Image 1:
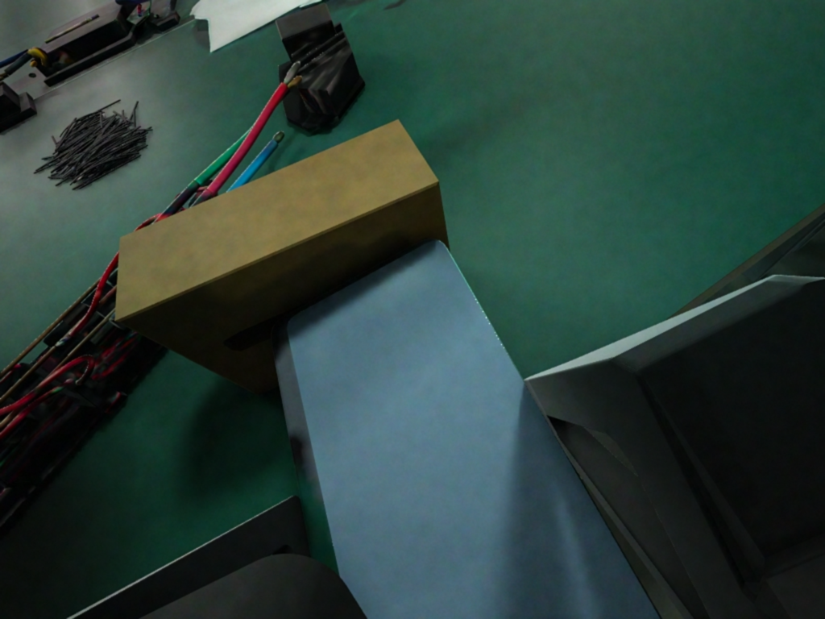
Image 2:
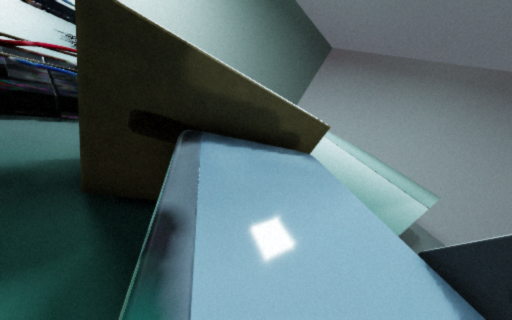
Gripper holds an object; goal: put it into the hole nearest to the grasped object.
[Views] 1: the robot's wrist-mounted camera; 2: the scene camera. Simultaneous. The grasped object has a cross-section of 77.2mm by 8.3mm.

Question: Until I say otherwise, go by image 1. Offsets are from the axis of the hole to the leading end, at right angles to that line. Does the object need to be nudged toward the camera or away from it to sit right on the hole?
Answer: Away from it

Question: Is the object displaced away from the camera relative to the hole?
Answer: No

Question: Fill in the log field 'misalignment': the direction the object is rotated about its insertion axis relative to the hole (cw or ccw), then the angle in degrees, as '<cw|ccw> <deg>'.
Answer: ccw 8

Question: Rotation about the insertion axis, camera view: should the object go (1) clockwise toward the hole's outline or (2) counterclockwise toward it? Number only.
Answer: 1

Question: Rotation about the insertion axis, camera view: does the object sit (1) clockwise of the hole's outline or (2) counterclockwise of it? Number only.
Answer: 2

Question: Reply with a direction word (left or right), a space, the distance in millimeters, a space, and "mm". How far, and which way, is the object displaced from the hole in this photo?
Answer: right 15.9 mm

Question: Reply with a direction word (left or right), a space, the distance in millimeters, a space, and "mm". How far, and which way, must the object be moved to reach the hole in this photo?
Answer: left 15.9 mm

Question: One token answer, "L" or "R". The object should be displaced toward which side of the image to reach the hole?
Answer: L
